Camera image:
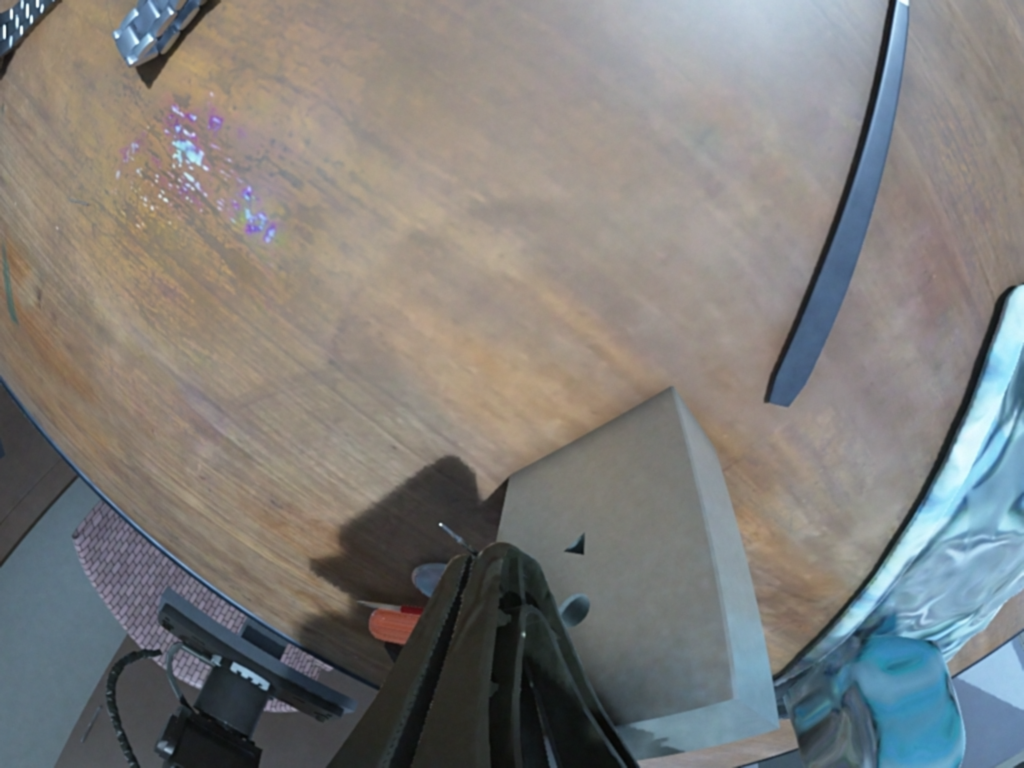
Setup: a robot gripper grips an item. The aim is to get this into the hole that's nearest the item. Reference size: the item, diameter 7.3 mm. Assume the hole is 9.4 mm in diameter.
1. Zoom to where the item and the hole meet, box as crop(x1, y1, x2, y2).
crop(370, 510, 600, 740)
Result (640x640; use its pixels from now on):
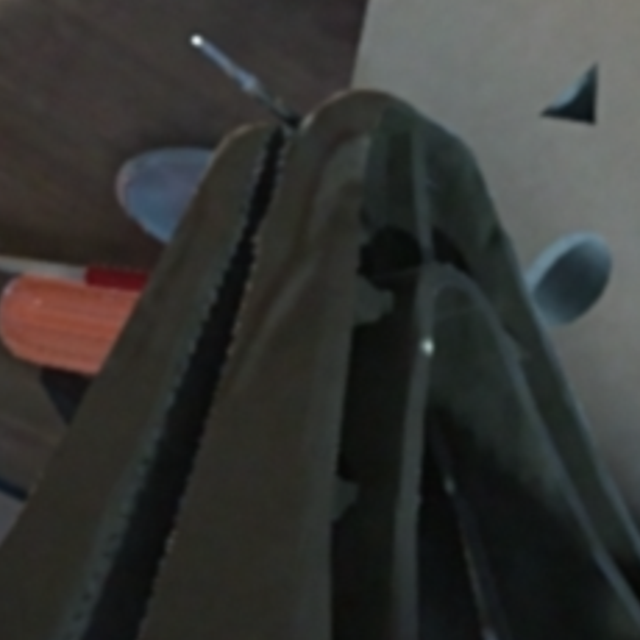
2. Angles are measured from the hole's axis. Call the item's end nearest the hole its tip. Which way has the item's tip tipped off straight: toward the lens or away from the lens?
Away from the lens, by 6°.
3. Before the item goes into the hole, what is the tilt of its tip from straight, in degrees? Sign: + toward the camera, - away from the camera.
-6°
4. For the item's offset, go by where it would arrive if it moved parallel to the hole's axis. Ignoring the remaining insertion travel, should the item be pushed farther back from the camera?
Yes.
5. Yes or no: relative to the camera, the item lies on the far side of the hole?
No
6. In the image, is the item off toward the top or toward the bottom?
Bottom
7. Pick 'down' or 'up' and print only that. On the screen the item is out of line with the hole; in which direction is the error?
down
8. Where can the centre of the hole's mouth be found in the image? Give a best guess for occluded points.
[566, 279]
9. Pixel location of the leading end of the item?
[407, 209]
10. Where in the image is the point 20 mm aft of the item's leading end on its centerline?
[229, 67]
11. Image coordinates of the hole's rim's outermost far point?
[537, 258]
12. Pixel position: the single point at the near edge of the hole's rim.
[598, 301]
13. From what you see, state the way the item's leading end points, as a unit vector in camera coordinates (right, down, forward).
[0.58, 0.70, 0.41]
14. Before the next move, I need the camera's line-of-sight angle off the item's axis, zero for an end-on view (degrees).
48°
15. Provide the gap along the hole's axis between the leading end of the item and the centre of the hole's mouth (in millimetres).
22 mm
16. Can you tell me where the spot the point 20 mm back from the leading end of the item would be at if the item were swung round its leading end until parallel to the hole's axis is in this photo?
[216, 60]
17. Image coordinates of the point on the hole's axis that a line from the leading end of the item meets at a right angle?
[405, 156]
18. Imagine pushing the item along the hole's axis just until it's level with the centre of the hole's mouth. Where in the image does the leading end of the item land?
[573, 329]
